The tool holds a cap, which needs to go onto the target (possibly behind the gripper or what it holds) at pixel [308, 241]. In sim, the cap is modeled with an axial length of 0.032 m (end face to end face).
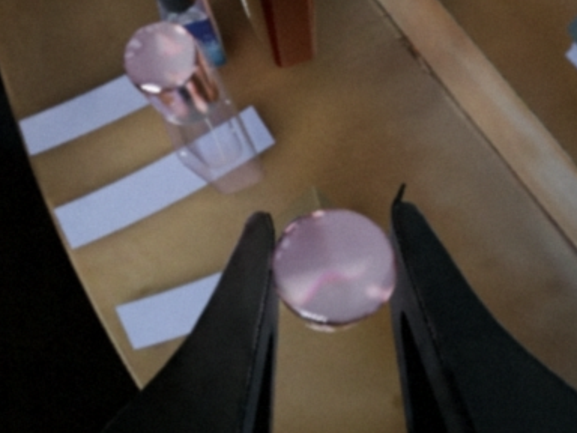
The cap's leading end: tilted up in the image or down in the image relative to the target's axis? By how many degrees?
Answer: 9° down

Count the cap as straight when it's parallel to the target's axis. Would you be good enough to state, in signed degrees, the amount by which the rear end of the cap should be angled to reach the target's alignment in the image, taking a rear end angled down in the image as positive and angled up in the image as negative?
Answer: +9°

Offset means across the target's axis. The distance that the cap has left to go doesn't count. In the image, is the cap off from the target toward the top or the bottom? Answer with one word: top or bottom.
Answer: bottom

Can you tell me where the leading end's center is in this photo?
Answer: (331, 286)

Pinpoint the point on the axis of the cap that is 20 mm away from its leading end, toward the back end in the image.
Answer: (333, 273)

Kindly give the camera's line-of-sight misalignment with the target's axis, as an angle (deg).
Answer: 3

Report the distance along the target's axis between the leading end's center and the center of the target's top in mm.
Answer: Unclear when looking along the axis: about 5 to 20 mm. A look from the side would help.

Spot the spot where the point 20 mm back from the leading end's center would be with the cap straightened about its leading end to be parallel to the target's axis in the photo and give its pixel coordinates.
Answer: (331, 291)

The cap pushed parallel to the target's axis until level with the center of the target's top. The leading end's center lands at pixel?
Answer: (330, 283)
